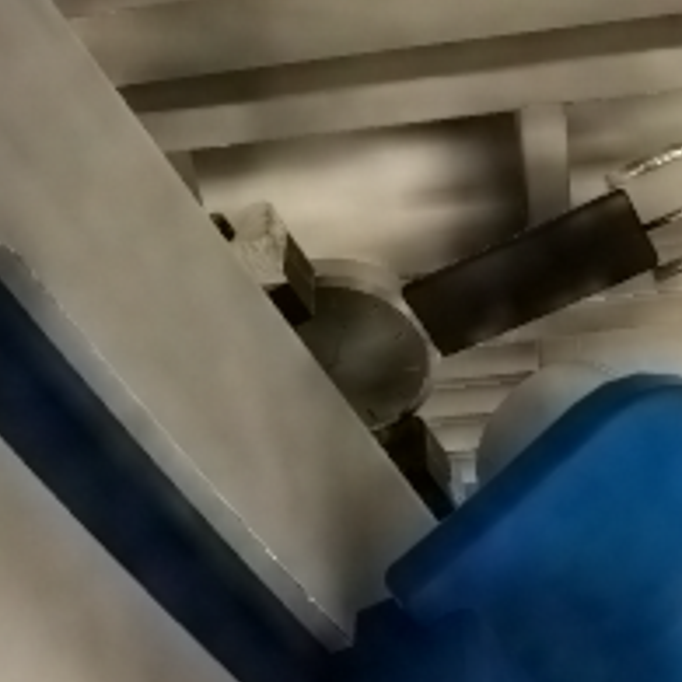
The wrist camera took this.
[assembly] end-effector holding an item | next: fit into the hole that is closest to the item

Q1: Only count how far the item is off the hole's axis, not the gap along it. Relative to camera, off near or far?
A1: Far

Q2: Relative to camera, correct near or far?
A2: Near
